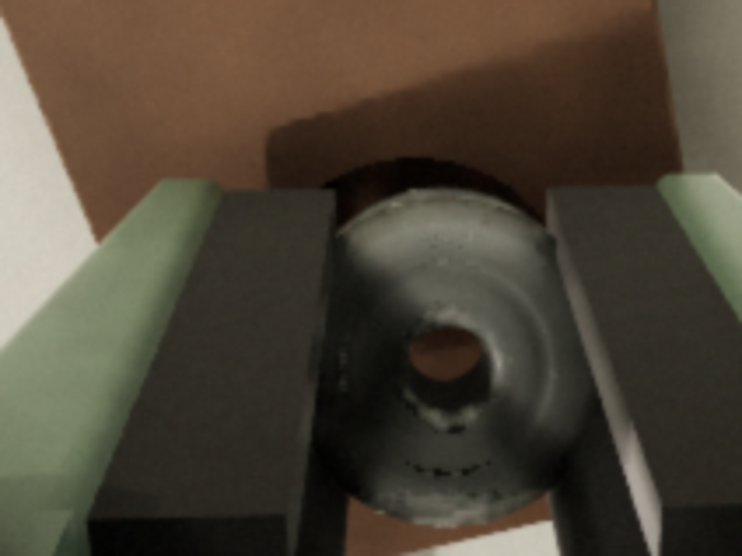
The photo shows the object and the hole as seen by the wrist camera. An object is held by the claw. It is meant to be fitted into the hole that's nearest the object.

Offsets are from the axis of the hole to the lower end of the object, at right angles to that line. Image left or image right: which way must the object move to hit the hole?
Image left
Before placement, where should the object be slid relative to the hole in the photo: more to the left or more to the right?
It should be slid more to the left.
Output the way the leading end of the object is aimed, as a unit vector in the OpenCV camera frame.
[-0.06, -0.34, 0.94]
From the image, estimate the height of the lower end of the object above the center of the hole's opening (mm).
6.3 mm
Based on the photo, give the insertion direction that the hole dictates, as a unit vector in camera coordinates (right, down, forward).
[-0.07, -0.58, 0.81]
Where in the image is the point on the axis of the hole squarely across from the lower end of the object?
[418, 351]
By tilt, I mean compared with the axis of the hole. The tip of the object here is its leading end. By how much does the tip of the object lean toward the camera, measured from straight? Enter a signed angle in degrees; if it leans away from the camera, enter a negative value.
-16°
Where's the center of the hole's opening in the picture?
[416, 316]
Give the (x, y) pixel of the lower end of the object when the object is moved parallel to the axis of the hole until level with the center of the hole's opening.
[440, 306]
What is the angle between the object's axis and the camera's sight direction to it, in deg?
9°
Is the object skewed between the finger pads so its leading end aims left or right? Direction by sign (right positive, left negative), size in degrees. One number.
0
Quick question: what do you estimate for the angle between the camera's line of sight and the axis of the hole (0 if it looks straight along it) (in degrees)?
24°
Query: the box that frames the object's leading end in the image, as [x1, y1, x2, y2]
[293, 186, 591, 485]
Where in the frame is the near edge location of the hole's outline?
[404, 158]
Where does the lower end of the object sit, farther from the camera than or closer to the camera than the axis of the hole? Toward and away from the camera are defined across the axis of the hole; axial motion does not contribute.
Closer
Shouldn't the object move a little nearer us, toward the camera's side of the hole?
No
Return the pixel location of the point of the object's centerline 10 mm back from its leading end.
[447, 365]
